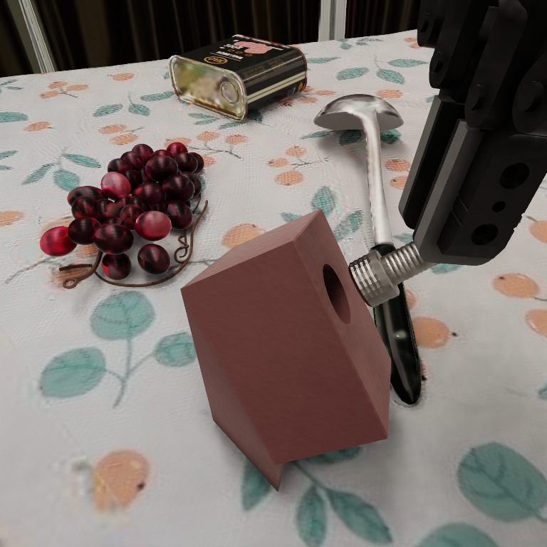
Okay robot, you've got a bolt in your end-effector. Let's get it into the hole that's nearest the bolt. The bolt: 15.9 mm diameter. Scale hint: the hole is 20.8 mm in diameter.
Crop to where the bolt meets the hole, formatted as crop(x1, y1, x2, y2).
crop(280, 240, 430, 390)
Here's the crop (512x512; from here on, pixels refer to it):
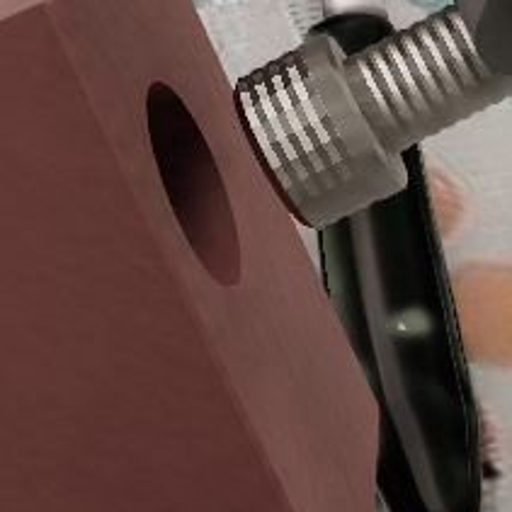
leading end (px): (270, 157)
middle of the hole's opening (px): (195, 183)
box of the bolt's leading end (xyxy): [227, 81, 312, 235]
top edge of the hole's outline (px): (156, 80)
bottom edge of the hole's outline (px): (234, 288)
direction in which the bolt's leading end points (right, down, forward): [-0.83, 0.46, 0.31]
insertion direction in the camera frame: [-0.86, 0.35, 0.36]
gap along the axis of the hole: 8 mm
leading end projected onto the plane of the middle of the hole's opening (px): (194, 185)
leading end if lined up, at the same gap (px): (271, 155)
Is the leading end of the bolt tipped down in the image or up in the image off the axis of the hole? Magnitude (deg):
7° down
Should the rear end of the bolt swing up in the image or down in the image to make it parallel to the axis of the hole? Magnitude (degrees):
7° down
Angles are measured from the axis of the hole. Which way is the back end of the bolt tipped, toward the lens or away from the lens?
Away from the lens
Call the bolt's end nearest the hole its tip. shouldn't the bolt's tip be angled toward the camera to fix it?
no
